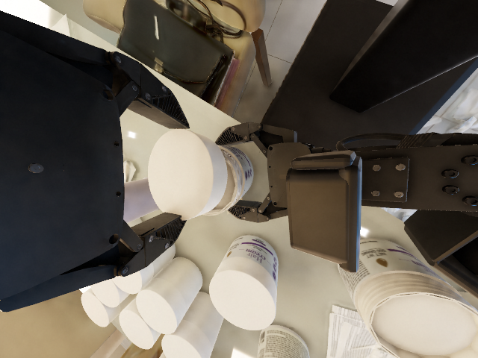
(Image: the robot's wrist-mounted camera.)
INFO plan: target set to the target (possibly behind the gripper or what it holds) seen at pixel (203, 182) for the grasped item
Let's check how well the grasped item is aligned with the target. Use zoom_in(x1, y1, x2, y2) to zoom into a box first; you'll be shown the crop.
zoom_in(120, 100, 270, 250)
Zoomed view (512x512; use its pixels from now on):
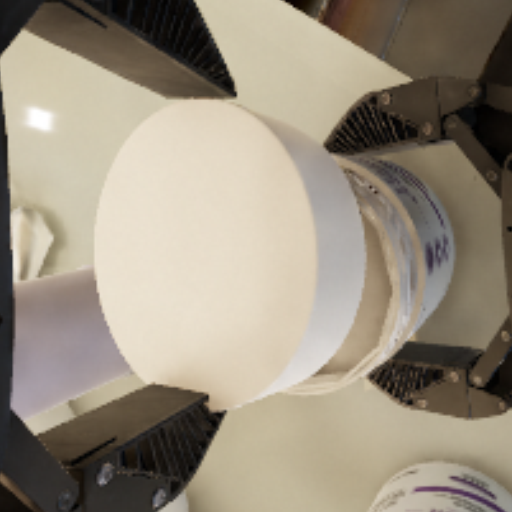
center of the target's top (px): (285, 282)
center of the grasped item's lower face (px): (248, 255)
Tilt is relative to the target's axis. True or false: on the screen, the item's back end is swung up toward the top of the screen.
True
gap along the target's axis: 10.1 mm
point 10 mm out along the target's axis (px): (271, 287)
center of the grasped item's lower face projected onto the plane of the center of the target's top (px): (264, 251)
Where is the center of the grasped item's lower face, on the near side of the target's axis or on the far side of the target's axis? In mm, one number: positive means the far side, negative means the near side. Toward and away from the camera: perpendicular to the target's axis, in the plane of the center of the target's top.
4.6
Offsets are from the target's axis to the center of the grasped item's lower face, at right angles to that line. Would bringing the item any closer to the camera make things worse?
No
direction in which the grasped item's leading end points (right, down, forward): [0.43, -0.04, 0.90]
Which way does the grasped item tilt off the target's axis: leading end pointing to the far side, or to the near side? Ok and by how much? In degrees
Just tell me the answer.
6° to the near side
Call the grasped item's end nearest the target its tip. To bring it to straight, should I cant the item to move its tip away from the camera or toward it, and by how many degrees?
Tip away from the camera, 6°
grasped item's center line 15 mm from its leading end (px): (216, 256)
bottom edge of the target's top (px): (324, 394)
